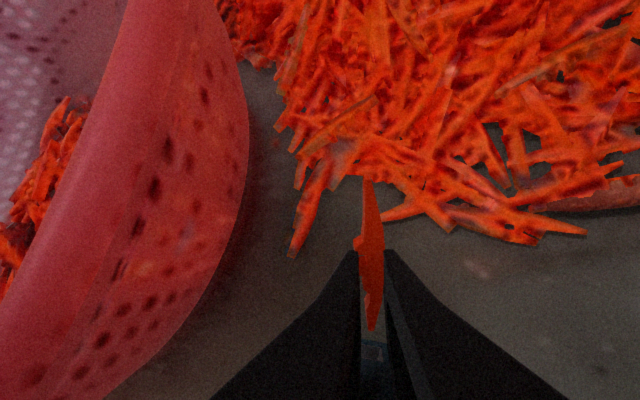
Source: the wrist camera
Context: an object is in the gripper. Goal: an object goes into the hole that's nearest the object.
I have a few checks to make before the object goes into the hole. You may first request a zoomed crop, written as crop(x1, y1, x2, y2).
crop(220, 140, 470, 390)
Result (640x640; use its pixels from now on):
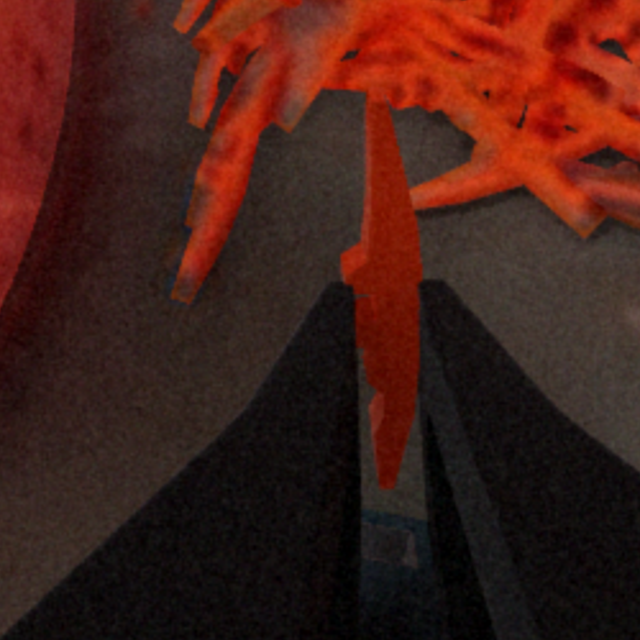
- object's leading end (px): (384,474)
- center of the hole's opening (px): (370,540)
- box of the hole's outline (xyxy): [329, 517, 414, 566]
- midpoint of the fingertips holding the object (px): (386,322)
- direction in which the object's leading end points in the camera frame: [0.05, 0.94, 0.33]
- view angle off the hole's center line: 60°
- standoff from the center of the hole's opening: 13 mm
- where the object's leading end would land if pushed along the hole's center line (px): (366,571)

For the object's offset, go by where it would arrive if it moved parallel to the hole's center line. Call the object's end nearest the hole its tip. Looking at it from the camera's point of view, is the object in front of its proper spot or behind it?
front

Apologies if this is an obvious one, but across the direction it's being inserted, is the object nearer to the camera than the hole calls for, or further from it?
nearer

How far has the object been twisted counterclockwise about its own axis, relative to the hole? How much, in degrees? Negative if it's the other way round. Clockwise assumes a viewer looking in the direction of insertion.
6

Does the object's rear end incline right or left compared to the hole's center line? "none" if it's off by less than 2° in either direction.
left

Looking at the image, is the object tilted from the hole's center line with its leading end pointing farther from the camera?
yes

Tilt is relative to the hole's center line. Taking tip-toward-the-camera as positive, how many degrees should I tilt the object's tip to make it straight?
14 degrees
